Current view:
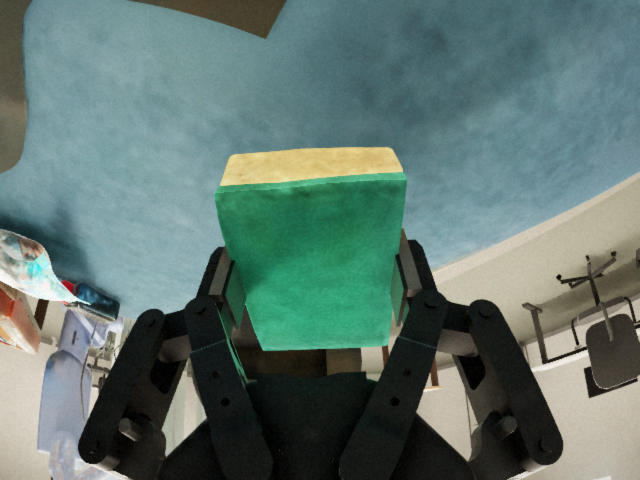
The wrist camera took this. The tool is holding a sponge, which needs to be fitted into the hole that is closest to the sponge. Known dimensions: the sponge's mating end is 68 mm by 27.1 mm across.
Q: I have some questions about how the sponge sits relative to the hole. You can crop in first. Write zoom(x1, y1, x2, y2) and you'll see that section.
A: zoom(110, 100, 490, 480)
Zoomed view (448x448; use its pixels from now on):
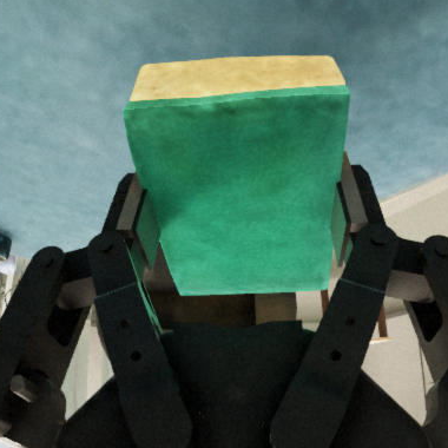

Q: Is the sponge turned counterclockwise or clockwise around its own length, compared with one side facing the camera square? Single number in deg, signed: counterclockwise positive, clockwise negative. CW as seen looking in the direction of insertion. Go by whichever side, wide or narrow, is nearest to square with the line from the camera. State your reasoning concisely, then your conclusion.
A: Across its leading end, its midline runs from (181, 274) to (323, 268)
Square to the camera, that would run from (181, 278) to (322, 263)
So it's rolled about 4° clockwise
=> -4

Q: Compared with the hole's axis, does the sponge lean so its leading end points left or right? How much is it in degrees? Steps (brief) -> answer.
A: Leading end at (252, 272)
50 mm back along its center line: (244, 197)
If it were straight, that would be at (248, 234)
The difference has a component of 4.5 px left
At about 2.76 px/mm, that's 4.5 / 2.76 = 1.6 mm
Its tail end leans asin(1.6 / 50) = 2° that way, so its leading end points right
=> 2° right

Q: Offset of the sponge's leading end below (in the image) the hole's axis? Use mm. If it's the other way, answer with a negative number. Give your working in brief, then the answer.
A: Leading end at (252, 272), hole at (191, 304)
Gap along the axis ≈ 32.3 mm
Pushed straight in, it lands at (253, 287)
Its miss has a component of 17.4 px up in the image
Scale that way ≈ 1.76 px/mm
Offset = 17.4 / 1.76 = 9.9 mm
=> -9.9

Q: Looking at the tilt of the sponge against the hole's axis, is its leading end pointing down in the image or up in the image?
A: Down
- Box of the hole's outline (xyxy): [130, 278, 256, 328]
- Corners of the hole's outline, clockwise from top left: (132, 280), (254, 278), (256, 328), (130, 328)
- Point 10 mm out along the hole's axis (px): (188, 301)
